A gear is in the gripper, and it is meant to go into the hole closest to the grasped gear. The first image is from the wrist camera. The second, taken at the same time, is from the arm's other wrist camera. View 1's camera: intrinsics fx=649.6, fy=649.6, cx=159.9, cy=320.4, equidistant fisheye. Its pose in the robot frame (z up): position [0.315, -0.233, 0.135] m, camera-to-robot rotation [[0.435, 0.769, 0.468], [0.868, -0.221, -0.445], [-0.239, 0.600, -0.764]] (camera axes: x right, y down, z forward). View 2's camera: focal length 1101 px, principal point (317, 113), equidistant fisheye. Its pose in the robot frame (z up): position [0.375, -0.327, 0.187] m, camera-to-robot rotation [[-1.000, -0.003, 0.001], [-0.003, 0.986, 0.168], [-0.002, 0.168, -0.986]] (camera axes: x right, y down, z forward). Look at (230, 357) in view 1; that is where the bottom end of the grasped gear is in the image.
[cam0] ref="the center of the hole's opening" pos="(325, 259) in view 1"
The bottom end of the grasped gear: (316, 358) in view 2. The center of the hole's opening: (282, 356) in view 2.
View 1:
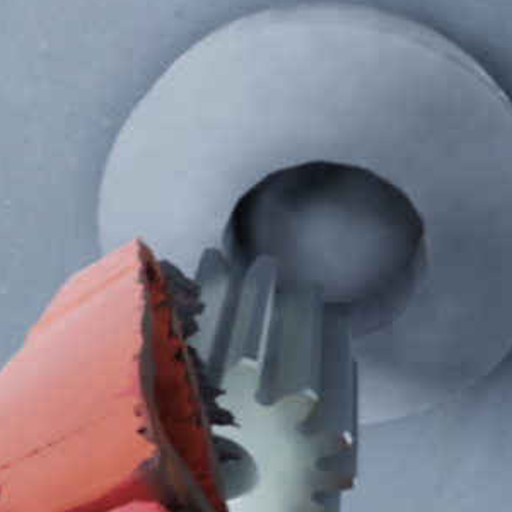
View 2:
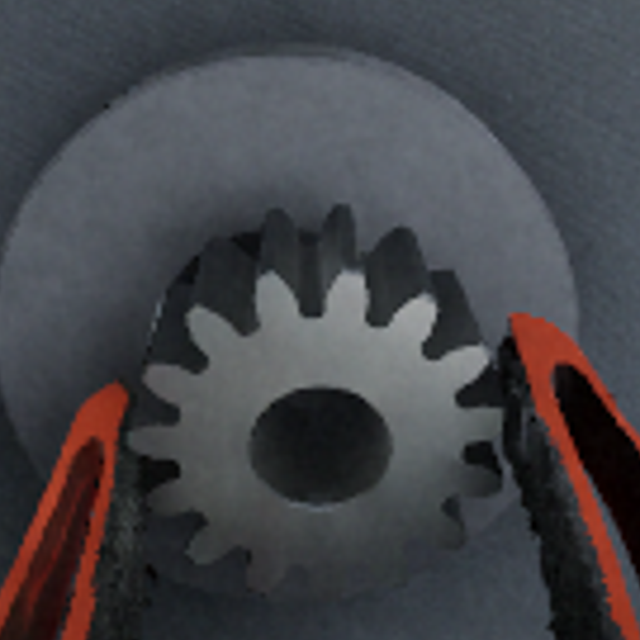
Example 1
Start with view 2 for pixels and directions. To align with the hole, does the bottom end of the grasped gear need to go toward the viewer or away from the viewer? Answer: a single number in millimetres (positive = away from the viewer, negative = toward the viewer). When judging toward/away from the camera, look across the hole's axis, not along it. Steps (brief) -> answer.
View 2: leading end at (316, 358), hole at (282, 356)
View 1: leading end at (230, 357), hole at (325, 259)
Let g be the gap along the axis, d the offset away from view 2's camera, and s the offset to the right in view 2
s ≈ 5.0 mm
In view 2 it looks -0.2 mm out along the axis: 0.38 g + 0.92 d - 0.03 s = -0.2
In view 1 it looks 17.4 mm out along the axis: 0.52 g - 0.27 d - 0.81 s = 17.4
Solving: g = 33.9 mm, d = -14.1 mm
Answer: 14.1
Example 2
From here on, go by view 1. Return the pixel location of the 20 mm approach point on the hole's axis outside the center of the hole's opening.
(321, 316)
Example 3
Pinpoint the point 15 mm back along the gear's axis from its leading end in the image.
(215, 419)
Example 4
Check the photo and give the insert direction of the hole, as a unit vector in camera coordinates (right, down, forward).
[0.24, -0.60, 0.76]
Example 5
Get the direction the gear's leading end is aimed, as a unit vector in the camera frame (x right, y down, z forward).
[0.23, -0.58, 0.78]
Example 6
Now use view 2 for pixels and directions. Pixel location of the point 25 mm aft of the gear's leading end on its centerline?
(320, 448)
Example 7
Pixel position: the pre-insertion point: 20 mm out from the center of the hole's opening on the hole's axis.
(277, 407)
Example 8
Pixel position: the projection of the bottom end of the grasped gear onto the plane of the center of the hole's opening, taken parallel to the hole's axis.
(317, 277)
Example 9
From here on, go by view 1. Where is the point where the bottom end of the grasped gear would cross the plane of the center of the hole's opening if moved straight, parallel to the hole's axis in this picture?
(255, 253)
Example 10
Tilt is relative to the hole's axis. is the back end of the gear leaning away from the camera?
no
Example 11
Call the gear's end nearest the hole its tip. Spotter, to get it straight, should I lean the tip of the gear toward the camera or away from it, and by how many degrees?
Toward the camera, 2°
